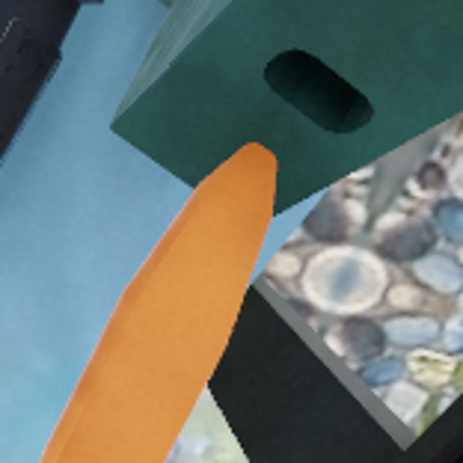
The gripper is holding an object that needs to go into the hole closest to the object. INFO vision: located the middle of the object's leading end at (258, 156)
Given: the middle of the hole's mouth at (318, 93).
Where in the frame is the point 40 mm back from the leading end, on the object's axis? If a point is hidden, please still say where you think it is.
(135, 395)

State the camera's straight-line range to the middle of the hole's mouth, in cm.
16.5 cm

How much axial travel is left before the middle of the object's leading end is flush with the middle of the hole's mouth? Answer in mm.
7.5 mm

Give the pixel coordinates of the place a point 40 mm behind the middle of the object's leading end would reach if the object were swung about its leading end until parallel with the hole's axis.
(134, 397)

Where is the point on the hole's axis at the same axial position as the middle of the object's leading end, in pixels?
(293, 140)

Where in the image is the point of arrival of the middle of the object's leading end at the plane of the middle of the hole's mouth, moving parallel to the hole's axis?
(281, 112)

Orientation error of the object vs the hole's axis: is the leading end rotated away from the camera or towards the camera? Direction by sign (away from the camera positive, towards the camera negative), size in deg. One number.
2

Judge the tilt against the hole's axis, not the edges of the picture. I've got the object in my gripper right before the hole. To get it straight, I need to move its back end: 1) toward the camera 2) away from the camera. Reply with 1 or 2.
2

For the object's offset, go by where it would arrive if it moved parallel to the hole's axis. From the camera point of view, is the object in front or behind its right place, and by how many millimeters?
Behind, 7.0 mm

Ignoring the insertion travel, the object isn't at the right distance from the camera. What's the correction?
Bring it closer to the camera.
